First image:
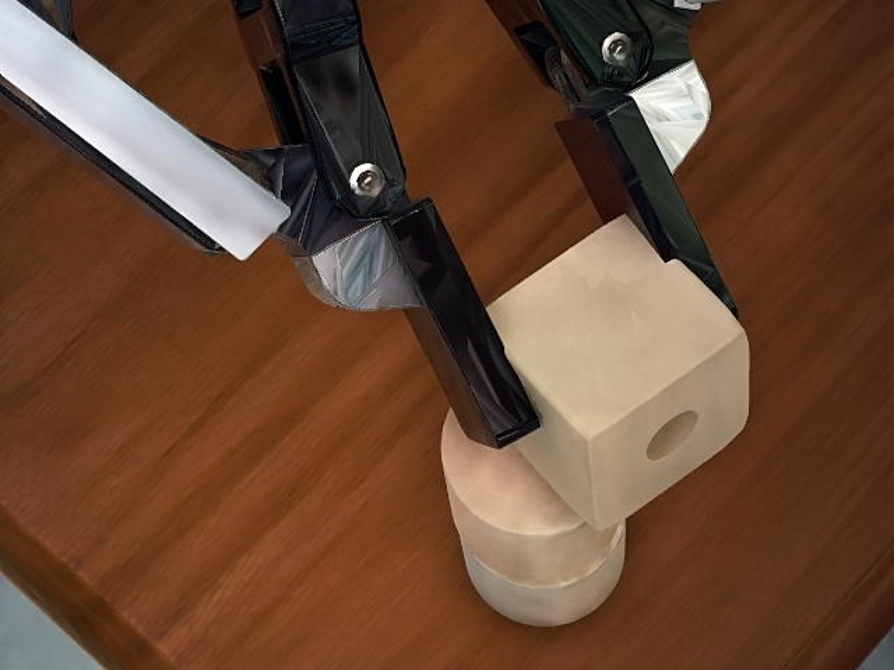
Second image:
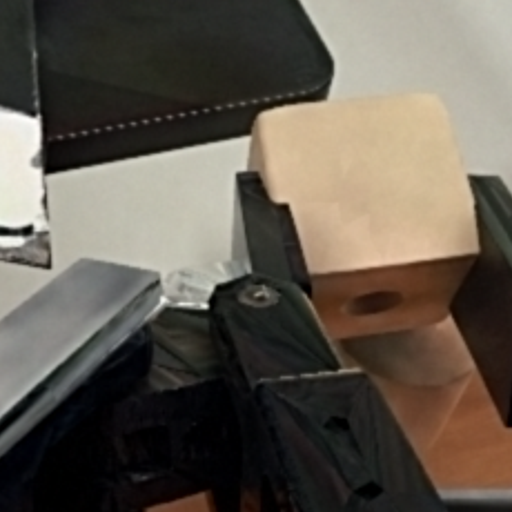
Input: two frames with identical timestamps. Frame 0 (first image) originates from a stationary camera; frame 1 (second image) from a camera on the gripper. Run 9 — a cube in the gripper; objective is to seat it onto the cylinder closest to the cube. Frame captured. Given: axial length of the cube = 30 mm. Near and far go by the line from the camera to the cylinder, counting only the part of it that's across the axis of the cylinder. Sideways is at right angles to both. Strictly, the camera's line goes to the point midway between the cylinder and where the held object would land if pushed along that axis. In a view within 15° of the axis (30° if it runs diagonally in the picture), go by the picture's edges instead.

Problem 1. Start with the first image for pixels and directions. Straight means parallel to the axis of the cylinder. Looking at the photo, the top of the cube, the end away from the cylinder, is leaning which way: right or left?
left

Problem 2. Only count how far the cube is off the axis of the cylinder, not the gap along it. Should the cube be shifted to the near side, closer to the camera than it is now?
Yes

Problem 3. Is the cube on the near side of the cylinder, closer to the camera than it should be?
No

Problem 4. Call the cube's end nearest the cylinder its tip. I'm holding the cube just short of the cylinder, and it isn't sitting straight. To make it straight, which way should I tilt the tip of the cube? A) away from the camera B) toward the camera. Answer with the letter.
A

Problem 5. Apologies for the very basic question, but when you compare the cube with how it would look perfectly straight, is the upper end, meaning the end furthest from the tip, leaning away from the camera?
Yes

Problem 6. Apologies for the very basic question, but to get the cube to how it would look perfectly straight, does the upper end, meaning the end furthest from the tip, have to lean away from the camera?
No

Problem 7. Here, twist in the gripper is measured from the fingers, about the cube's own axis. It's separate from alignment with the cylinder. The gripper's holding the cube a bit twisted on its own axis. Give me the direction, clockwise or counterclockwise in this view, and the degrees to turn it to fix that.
Clockwise, 7°

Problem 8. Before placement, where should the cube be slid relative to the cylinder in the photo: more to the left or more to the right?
It should be slid more to the left.

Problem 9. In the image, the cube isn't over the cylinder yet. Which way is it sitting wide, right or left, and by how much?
Right, 13 mm
